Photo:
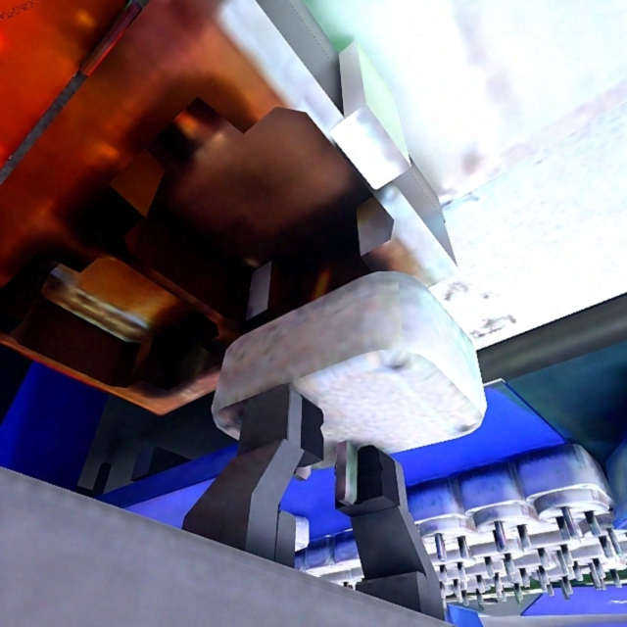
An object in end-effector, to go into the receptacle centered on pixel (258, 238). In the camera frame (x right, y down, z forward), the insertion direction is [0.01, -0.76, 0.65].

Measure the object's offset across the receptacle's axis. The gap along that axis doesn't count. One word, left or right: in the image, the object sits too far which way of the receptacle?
right
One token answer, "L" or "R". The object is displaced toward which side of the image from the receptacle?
R
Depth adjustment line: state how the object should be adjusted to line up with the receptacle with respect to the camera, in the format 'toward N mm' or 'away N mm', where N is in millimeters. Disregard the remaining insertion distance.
toward 22 mm
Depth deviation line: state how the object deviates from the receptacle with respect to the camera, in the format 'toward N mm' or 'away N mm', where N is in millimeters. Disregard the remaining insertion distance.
away 22 mm
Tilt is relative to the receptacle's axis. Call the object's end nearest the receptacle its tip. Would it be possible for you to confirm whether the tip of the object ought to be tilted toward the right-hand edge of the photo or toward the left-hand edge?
It ought to be tilted toward the left-hand edge.
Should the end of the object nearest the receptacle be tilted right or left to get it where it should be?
left
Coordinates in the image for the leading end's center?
(344, 347)
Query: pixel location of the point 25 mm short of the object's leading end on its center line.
(342, 410)
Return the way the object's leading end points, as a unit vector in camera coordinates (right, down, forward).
[0.08, -0.75, 0.65]
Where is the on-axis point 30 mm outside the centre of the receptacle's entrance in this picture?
(250, 299)
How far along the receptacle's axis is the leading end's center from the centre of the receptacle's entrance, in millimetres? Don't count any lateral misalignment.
31 mm
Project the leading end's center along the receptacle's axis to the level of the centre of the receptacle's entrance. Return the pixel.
(341, 283)
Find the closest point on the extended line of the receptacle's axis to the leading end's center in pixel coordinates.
(249, 302)
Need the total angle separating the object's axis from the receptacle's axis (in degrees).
4
